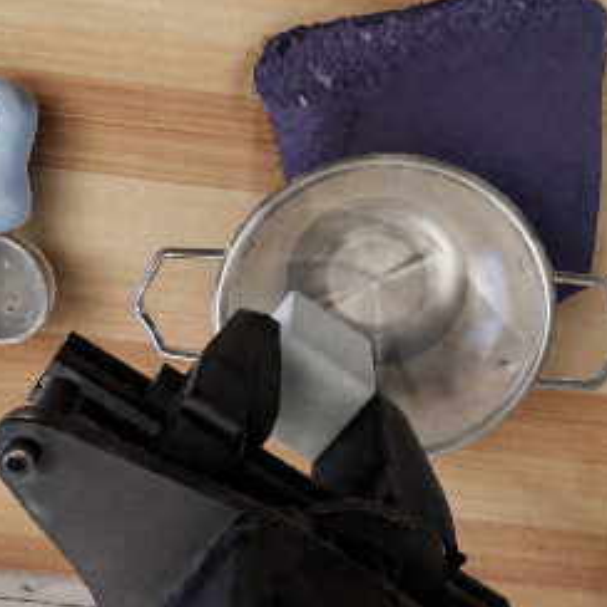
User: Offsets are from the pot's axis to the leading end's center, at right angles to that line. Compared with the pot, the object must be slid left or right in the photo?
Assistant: Right
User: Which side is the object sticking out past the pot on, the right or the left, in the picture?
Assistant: left
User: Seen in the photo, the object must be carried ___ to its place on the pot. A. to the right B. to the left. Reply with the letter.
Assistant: A
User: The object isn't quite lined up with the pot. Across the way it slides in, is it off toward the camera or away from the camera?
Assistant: toward
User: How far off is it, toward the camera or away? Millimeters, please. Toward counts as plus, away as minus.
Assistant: +7.0 mm
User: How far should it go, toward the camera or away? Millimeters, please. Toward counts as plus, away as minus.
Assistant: -7.0 mm
